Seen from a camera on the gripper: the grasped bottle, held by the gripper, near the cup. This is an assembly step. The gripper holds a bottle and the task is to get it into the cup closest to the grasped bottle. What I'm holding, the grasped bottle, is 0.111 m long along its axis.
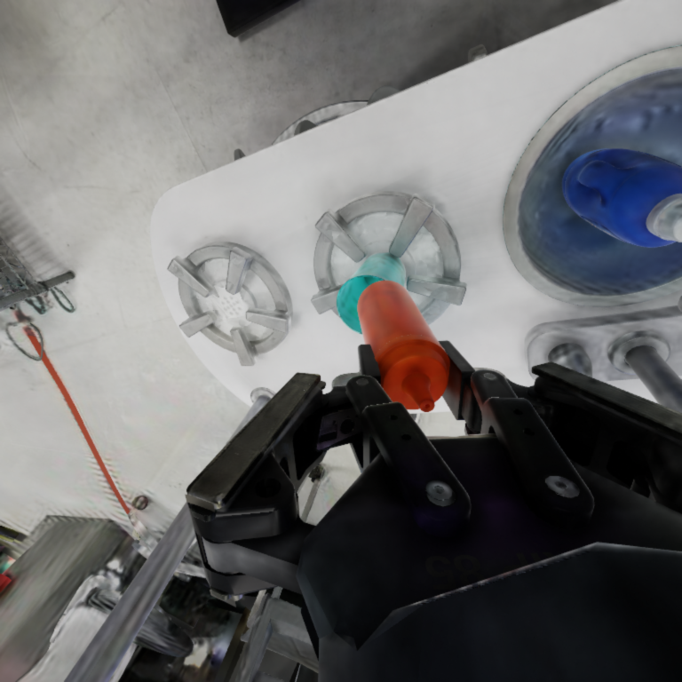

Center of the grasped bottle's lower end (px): [384, 306]
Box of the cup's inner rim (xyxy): [338, 277, 400, 334]
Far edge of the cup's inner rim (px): [358, 331]
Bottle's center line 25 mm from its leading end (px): [389, 319]
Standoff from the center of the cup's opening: 15.7 mm
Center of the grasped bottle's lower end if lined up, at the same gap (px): [363, 317]
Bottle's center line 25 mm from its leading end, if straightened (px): [377, 324]
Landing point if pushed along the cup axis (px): [387, 296]
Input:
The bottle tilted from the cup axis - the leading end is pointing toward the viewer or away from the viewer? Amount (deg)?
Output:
13.3 degrees away
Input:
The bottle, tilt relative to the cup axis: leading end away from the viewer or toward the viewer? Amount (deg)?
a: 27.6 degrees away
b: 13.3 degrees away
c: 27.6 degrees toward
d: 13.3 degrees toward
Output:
b
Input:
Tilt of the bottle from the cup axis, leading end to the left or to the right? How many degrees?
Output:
13.6 degrees left
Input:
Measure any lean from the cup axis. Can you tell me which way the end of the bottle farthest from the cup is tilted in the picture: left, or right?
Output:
Right
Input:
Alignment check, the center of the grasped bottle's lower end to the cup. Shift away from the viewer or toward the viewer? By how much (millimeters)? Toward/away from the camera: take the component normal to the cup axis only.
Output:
13.9 mm away
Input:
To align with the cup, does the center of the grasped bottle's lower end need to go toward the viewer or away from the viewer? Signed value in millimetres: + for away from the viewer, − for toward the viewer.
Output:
13.9
